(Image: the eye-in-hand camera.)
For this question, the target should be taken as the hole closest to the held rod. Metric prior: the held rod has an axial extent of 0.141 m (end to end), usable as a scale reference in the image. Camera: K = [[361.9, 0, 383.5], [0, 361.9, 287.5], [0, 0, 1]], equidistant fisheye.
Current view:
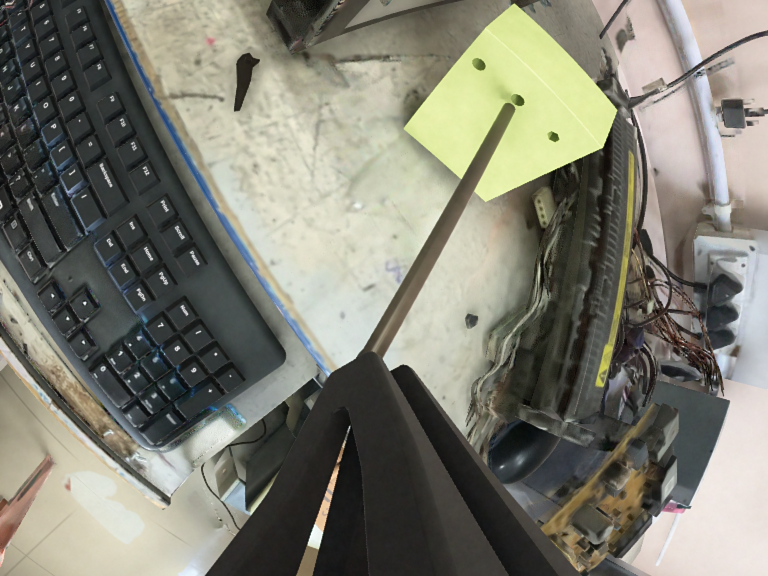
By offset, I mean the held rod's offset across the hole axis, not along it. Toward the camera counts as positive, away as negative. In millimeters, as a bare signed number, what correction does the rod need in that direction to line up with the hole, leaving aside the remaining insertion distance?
2.0
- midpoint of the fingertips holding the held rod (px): (370, 370)
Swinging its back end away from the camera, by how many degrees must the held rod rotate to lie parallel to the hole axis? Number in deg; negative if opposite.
8
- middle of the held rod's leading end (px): (509, 108)
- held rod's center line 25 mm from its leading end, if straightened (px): (482, 144)
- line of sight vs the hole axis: 41 degrees
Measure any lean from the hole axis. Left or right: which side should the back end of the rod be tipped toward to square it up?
Left
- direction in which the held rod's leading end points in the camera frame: [0.48, -0.80, 0.35]
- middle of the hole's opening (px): (517, 100)
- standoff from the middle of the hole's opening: 5.4 mm
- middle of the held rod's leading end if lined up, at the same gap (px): (512, 106)
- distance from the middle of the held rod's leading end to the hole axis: 2.1 mm
